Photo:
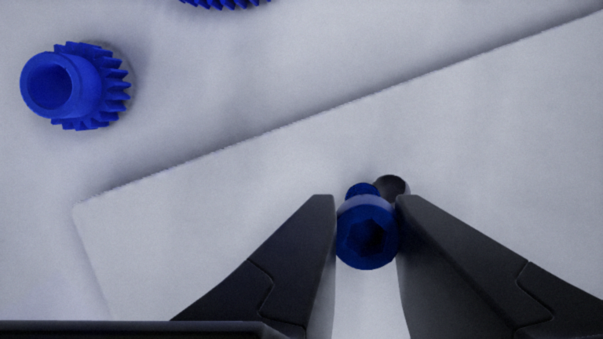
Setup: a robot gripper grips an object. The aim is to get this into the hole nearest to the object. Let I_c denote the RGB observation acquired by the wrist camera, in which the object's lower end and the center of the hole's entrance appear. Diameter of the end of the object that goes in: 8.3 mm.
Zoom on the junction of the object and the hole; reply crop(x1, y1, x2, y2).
crop(310, 110, 480, 280)
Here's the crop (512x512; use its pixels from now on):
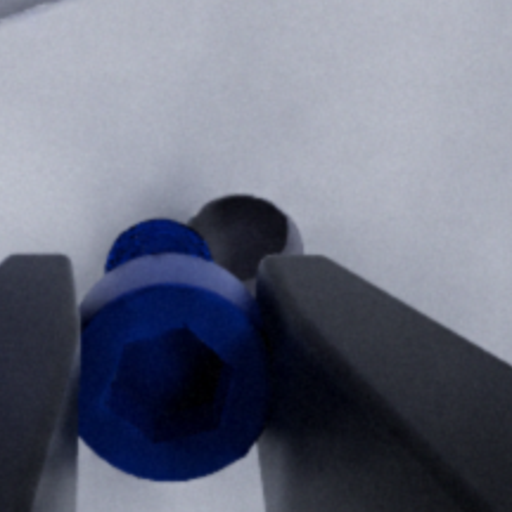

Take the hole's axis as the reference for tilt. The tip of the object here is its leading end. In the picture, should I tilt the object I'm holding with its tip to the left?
No

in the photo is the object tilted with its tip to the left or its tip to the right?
left

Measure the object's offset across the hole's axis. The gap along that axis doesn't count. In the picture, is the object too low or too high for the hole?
It's too low in the picture.

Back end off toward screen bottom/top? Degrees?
Toward screen bottom, 5°

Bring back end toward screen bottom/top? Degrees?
Toward screen top, 5°
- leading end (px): (159, 268)
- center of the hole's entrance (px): (240, 255)
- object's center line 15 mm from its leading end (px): (165, 325)
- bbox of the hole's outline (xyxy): [180, 195, 300, 313]
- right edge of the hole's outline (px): (302, 256)
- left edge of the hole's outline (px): (179, 253)
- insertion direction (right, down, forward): [0.11, -0.12, 0.99]
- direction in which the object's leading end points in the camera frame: [0.08, -0.20, 0.98]

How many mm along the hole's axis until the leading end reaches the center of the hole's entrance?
Hard to tell when looking along the axis: probably 0 to 10 mm. A side view would settle it.
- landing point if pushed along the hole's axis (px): (159, 265)
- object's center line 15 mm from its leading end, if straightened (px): (158, 307)
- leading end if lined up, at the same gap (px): (241, 258)
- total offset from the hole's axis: 6.2 mm
